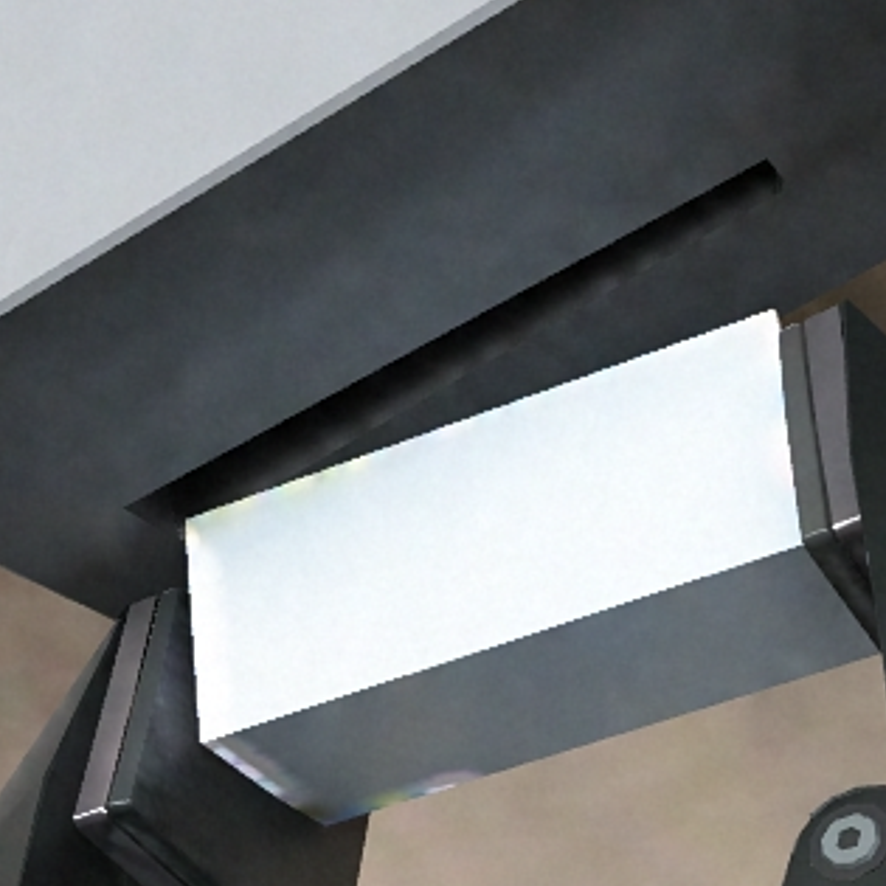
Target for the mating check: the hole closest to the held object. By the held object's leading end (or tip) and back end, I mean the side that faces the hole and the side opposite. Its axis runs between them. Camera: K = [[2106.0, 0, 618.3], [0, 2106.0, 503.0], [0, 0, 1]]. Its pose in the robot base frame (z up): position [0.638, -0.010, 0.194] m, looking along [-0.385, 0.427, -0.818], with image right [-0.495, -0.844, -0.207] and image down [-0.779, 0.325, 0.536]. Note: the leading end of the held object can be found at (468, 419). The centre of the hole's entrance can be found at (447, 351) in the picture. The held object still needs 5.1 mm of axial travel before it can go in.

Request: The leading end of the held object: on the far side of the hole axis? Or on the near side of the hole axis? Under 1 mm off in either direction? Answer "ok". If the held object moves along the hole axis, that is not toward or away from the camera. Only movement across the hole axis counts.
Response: Far side

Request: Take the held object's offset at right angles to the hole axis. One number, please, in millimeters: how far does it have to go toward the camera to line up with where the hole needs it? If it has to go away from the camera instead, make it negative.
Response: +2 mm

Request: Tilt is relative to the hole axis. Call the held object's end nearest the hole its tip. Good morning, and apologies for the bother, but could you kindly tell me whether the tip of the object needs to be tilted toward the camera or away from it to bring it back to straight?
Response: Toward

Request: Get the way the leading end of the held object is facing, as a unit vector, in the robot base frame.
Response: [0.53, 0.04, -0.85]

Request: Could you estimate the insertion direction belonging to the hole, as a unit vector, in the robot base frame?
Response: [0.61, 0.20, -0.77]

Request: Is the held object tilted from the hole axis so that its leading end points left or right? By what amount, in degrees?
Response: Right, 11°

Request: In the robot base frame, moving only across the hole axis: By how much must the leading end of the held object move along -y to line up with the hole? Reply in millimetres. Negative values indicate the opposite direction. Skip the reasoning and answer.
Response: 1
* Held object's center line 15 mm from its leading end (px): (486, 604)
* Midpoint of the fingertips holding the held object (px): (554, 554)
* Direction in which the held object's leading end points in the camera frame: [-0.12, -0.85, 0.51]
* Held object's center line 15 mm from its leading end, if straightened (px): (529, 597)
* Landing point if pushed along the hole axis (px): (448, 363)
